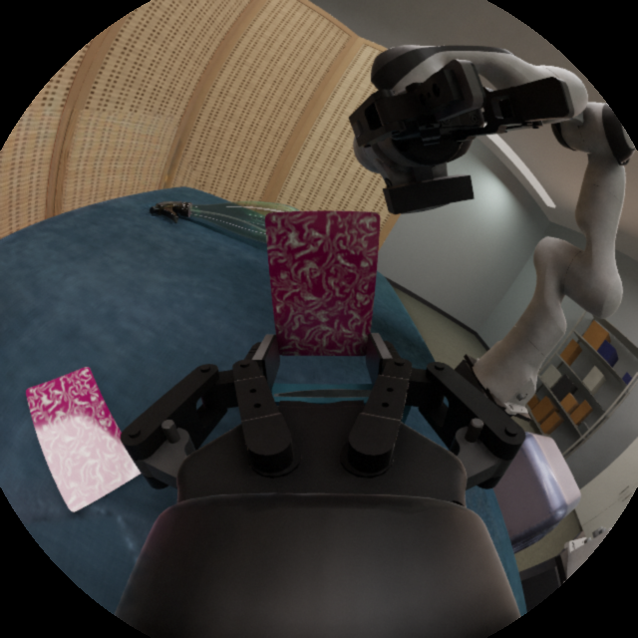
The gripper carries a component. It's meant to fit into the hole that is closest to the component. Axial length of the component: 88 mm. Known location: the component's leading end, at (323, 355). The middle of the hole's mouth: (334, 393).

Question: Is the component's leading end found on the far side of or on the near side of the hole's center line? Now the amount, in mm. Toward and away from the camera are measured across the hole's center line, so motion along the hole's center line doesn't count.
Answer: 29.9 mm to the far side
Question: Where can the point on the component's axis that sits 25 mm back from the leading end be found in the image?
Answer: (323, 322)
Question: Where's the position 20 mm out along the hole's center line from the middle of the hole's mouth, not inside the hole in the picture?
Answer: (336, 366)
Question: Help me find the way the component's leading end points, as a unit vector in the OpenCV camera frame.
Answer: [0.01, 0.86, 0.50]
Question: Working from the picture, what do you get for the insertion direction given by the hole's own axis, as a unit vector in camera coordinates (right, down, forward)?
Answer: [0.01, 0.86, 0.51]
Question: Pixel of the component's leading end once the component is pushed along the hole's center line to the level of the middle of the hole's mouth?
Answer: (323, 358)
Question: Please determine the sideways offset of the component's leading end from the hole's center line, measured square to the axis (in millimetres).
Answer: 30.8
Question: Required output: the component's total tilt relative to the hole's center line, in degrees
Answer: 0
